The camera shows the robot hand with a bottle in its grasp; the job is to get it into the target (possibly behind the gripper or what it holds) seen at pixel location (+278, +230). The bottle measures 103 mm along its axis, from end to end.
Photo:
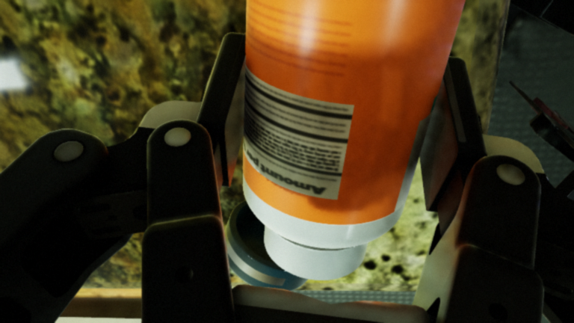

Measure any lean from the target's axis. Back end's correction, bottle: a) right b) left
a
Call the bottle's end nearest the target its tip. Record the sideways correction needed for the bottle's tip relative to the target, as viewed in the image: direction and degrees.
Left, 15°
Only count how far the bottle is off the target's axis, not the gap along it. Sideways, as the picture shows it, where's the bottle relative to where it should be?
Too far right
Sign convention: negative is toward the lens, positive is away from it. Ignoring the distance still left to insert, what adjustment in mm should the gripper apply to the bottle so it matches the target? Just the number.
16.7
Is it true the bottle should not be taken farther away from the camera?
No
